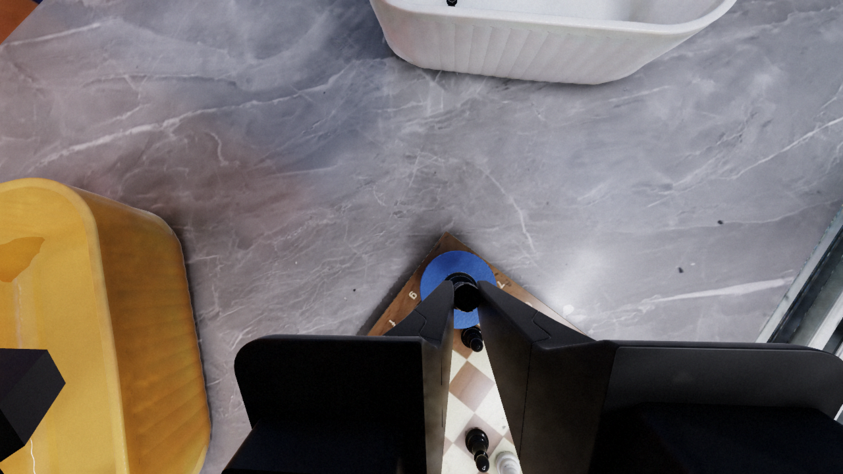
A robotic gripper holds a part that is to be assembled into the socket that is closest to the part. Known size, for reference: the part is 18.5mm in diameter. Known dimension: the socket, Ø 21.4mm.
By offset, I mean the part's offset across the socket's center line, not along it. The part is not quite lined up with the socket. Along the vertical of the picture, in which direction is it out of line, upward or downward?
Upward
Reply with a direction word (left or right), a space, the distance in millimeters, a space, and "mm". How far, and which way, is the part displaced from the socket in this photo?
left 2 mm
